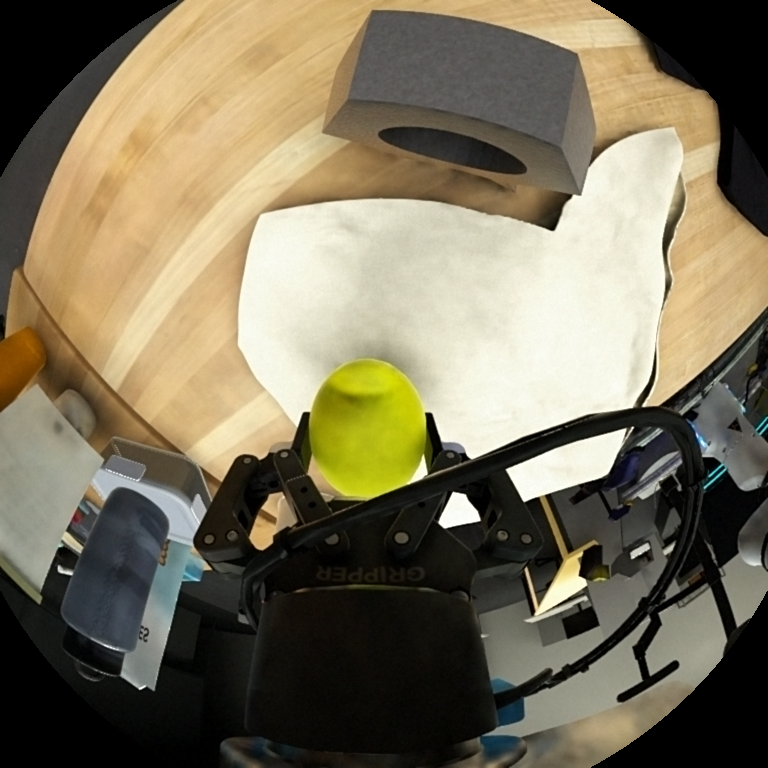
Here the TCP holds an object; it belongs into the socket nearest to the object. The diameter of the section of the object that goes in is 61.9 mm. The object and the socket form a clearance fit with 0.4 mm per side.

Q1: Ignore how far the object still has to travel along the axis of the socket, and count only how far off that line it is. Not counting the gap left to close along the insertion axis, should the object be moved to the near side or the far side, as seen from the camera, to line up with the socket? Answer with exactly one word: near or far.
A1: far
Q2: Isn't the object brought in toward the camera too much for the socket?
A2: Yes
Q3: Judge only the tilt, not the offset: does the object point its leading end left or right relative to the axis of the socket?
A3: left
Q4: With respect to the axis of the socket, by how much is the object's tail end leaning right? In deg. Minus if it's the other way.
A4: 9
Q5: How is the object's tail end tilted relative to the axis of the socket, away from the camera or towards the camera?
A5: away
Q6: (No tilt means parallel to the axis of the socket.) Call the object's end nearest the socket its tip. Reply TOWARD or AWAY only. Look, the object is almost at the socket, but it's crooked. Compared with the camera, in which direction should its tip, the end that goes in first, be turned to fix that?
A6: AWAY
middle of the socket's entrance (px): [452, 151]
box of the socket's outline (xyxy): [378, 126, 526, 174]
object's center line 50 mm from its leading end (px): [367, 433]
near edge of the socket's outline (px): [463, 134]
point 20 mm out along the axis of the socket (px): [442, 193]
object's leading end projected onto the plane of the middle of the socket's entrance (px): [412, 138]
